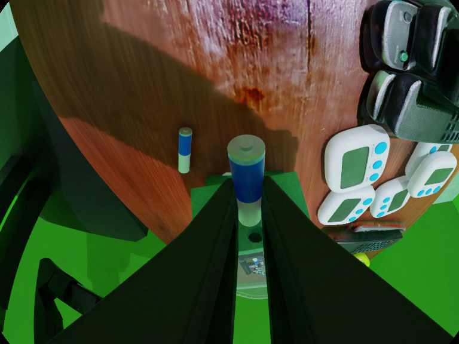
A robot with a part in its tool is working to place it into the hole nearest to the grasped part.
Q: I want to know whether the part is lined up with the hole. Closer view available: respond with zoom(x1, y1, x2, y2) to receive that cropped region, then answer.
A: zoom(200, 150, 300, 250)
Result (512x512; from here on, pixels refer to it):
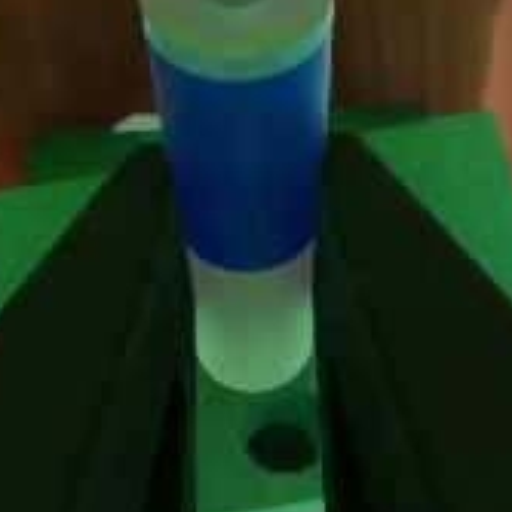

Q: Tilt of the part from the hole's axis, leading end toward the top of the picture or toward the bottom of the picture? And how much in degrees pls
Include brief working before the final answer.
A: Leading end at (253, 341)
30 mm back along its center line: (244, 142)
If it were straight, that would be at (251, 217)
The difference has a component of 78.7 px toward the top of the picture
At about 14.7 px/mm, that's 78.7 / 14.7 = 5.4 mm
Its tail end leans asin(5.4 / 30) = 10° that way, so its leading end points toward the bottom of the picture
So: down, 10°

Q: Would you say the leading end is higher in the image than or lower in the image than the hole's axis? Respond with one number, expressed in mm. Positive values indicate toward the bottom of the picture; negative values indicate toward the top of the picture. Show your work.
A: Leading end at (253, 341), hole at (286, 428)
Gap along the axis ≈ 33.1 mm
Pushed straight in, it lands at (254, 408)
Its miss has a component of 21.5 px toward the top of the picture
Scale that way ≈ 8.04 px/mm
Offset = 21.5 / 8.04 = 2.7 mm
So: -2.7

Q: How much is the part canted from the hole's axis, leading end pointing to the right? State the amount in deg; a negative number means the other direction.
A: 0

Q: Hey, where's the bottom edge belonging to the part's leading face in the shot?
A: (255, 394)

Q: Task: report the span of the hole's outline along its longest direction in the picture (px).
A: 92 px

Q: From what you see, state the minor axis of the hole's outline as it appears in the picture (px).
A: 88 px

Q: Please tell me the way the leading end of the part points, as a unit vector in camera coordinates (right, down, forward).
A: [0.11, 0.62, 0.78]

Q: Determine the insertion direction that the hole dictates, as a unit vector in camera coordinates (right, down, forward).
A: [0.10, 0.47, 0.88]

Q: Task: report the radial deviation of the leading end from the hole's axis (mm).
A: 4.6 mm
